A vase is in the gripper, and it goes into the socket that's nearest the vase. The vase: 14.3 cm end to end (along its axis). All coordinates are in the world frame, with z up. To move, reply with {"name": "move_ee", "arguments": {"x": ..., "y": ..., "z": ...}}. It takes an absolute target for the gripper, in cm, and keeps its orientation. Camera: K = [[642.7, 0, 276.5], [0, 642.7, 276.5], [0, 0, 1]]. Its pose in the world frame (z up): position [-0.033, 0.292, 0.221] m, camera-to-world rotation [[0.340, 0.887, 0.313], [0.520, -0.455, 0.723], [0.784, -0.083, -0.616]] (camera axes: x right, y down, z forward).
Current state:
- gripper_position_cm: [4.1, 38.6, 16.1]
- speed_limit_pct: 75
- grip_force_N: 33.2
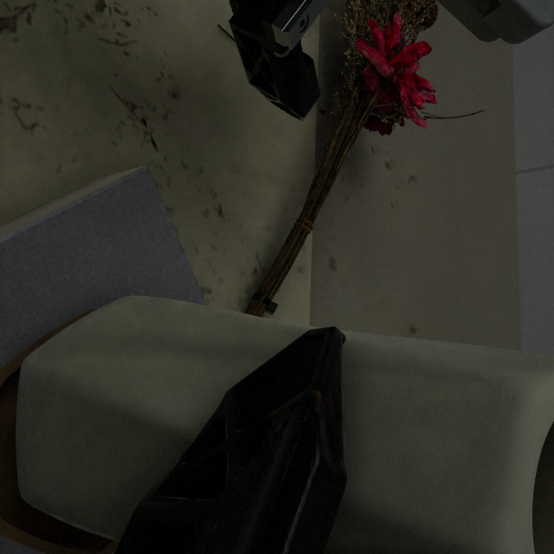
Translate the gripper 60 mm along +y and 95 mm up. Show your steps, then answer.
Now at [4.1, 38.6, 16.1]
Move by [0.0, 6.0, 9.5]
x: 4.1 + 0.0 = 4.1
y: 38.6 + 6.0 = 44.6
z: 16.1 + 9.5 = 25.6
Final answer: {"name": "move_ee", "arguments": {"x": 4.1, "y": 44.6, "z": 25.6}}

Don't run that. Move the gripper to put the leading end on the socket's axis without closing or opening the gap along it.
{"name": "move_ee", "arguments": {"x": 4.9, "y": 38.5, "z": 16.1}}
